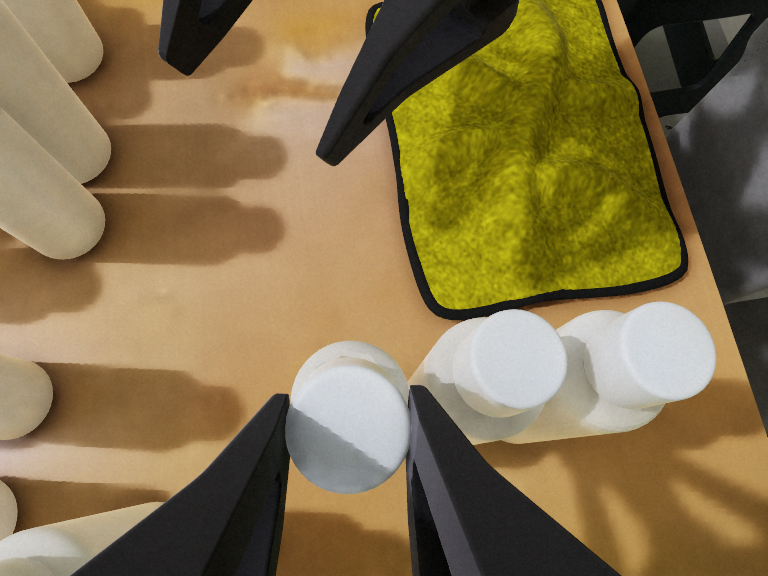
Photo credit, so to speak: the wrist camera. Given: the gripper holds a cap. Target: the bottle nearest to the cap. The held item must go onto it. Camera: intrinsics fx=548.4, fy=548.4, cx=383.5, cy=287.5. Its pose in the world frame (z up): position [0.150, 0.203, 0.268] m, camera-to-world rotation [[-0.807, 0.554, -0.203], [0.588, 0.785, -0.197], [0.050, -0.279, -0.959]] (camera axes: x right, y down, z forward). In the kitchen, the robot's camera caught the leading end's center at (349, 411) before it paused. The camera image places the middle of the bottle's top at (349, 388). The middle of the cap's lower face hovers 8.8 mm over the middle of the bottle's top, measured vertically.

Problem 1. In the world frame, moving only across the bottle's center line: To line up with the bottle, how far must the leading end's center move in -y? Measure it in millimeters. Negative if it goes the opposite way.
+5
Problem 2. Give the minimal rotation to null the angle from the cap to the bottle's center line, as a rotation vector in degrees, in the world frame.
[10, -7, 0]
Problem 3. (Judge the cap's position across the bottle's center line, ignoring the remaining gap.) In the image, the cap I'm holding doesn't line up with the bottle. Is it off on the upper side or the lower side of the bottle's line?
lower
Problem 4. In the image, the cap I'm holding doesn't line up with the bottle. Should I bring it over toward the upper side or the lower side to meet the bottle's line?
upper
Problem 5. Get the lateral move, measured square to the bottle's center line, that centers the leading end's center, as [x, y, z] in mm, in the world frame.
[-3.5, -5.1, 0.0]
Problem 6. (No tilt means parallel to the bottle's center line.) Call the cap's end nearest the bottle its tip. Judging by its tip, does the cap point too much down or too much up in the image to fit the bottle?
up
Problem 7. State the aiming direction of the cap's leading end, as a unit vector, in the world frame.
[-0.12, -0.18, -0.98]
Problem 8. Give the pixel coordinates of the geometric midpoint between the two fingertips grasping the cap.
(349, 411)
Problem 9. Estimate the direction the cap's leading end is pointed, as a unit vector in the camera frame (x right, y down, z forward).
[-0.05, 0.06, 1.00]
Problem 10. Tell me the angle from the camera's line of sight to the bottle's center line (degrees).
6 deg
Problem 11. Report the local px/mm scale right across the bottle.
4.0
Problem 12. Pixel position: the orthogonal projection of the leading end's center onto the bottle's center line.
(349, 384)
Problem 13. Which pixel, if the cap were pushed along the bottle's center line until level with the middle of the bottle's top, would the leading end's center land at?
(350, 413)
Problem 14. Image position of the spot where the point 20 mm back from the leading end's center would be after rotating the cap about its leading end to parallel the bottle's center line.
(348, 405)
